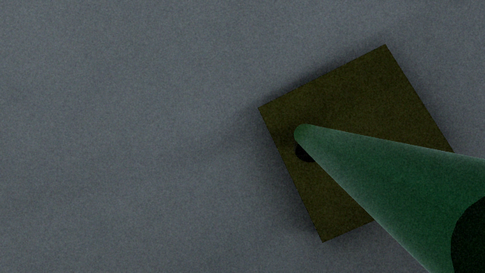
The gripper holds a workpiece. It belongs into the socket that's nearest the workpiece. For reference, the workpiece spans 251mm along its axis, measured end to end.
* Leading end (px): (304, 134)
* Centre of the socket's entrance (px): (310, 145)
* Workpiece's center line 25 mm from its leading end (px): (314, 138)
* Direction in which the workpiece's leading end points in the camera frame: [0.09, -0.06, 0.99]
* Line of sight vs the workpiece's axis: 7°
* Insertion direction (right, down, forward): [0.21, 0.18, 0.96]
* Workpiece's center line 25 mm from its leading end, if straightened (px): (302, 118)
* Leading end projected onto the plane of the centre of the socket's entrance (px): (304, 136)

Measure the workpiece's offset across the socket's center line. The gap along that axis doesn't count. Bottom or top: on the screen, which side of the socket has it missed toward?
top

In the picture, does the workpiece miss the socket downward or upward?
It misses upward in the picture.

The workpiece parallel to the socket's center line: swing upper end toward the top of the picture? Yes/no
Yes

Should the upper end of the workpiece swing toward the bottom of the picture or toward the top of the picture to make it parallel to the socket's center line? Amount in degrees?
14° up
